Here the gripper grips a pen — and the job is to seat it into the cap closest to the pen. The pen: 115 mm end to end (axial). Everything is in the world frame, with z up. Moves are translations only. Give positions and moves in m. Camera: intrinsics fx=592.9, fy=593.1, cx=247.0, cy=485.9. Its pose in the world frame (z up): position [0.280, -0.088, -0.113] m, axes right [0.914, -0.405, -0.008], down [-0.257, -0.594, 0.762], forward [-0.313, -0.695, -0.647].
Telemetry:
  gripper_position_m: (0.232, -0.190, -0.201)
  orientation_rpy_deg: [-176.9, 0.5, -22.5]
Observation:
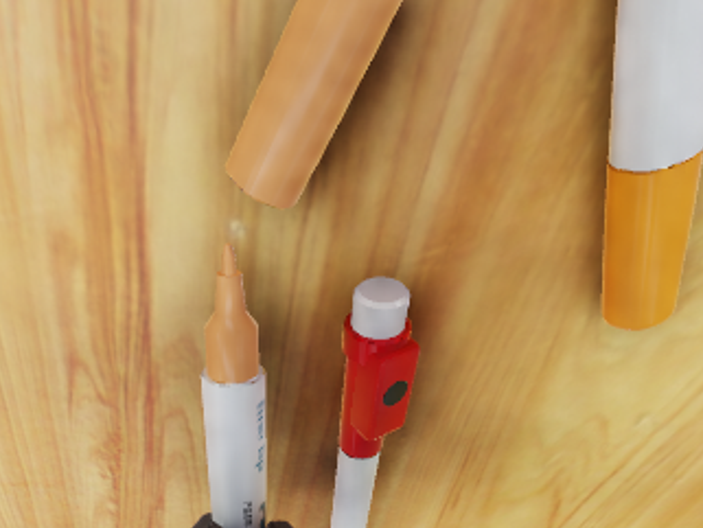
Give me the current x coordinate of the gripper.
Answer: 0.232
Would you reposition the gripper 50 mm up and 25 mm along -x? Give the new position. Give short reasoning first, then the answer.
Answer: Now at (0.232, -0.190, -0.201)
Move by (-0.025, 0.000, 0.050)
x: 0.232 - 0.025 = 0.207
y: -0.190 + 0.000 = -0.190
z: -0.201 + 0.050 = -0.151
So: (0.207, -0.190, -0.151)
